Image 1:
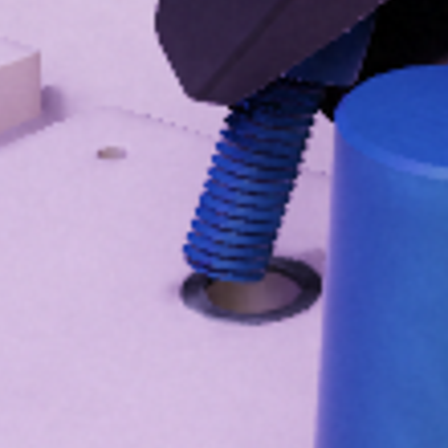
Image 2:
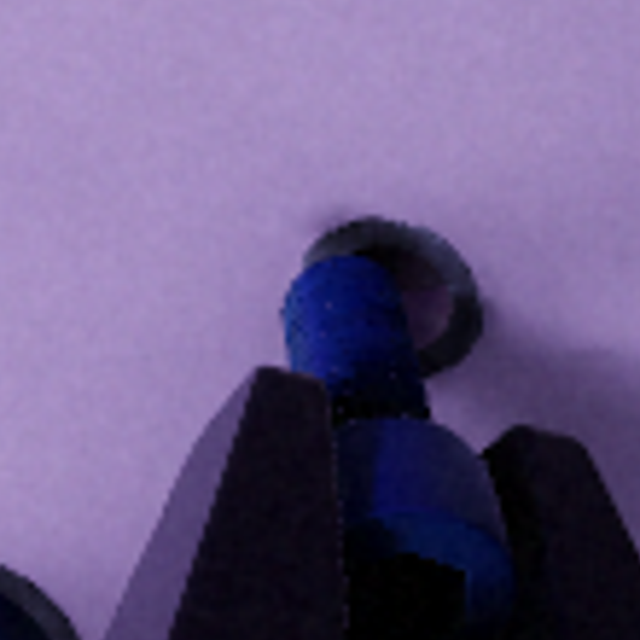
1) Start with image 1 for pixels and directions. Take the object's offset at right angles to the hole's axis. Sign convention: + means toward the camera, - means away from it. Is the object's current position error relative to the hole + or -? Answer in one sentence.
The error is +.
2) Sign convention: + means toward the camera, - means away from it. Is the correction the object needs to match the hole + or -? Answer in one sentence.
The correction is -.
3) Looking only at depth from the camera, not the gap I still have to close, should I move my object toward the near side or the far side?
Toward the far side.
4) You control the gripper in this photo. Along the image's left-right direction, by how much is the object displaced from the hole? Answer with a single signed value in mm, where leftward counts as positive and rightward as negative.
+3 mm
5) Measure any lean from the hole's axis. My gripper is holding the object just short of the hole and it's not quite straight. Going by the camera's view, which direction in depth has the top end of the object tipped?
Away from the camera
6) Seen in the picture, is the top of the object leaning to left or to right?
right
